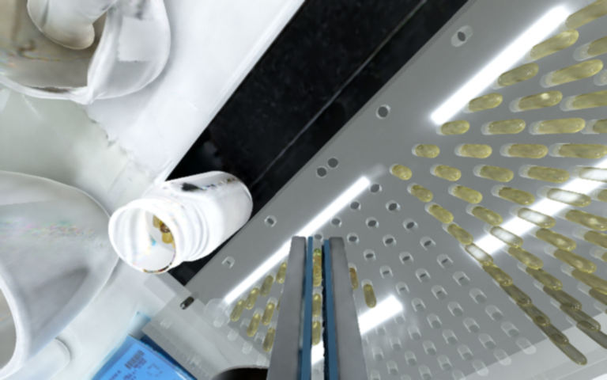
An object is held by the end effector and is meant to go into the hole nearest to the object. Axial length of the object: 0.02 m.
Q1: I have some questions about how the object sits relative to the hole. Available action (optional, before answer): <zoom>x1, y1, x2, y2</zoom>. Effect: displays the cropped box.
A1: <zoom>280, 200, 380, 300</zoom>
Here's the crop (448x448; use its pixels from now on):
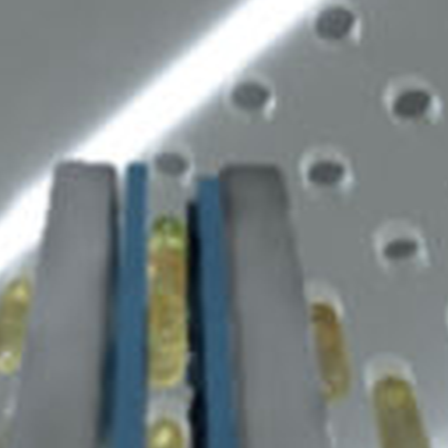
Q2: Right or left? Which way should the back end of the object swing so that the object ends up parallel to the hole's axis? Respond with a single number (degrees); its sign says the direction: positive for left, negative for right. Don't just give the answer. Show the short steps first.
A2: Leading end at [167, 229]
10 mm back along its center line: [167, 279]
If it were straight, that would be at [159, 278]
The difference has a component of 7.7 px right
At about 9.59 px/mm, that's 7.7 / 9.59 = 0.8 mm
Its back end leans asin(0.8 / 10) = 5° that way, so its leading end points left
Final answer: 5
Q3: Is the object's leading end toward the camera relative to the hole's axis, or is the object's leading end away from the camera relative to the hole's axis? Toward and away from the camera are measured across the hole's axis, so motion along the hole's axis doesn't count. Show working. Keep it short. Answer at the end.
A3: Leading end at [167, 229], hole at [169, 172]
Gap along the axis ≈ 22.5 mm
Pushed straight in, it lands at [180, 144]
Its miss has a component of 29.5 px toward the camera
Scale that way ≈ 6.6 px/mm
Offset = 29.5 / 6.6 = 4.5 mm
Final answer: toward
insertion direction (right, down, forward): [0.14, -0.23, 0.96]
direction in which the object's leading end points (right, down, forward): [0.06, -0.24, 0.97]
